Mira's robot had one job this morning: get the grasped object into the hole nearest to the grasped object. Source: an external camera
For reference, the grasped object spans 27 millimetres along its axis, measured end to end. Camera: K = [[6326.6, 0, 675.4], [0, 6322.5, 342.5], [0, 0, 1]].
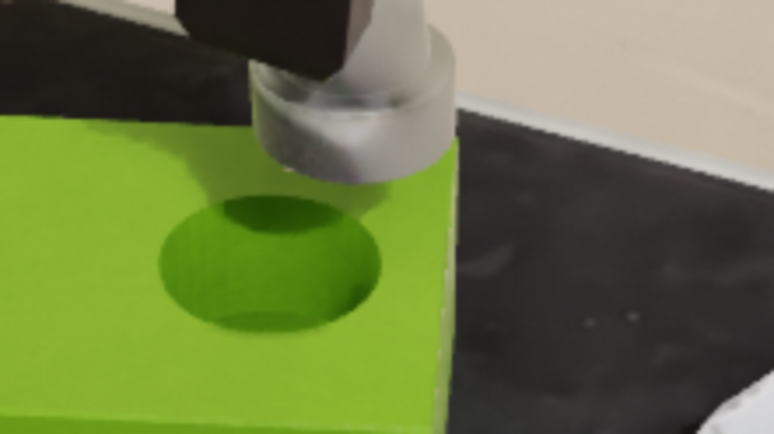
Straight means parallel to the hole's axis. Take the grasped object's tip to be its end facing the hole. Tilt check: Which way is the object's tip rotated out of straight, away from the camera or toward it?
The tip is rotated 4° toward the camera.

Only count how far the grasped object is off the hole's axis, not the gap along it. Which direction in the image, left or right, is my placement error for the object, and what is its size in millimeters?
Right, 8.6 mm

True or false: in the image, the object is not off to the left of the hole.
True

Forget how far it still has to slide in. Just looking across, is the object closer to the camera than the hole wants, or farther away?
closer
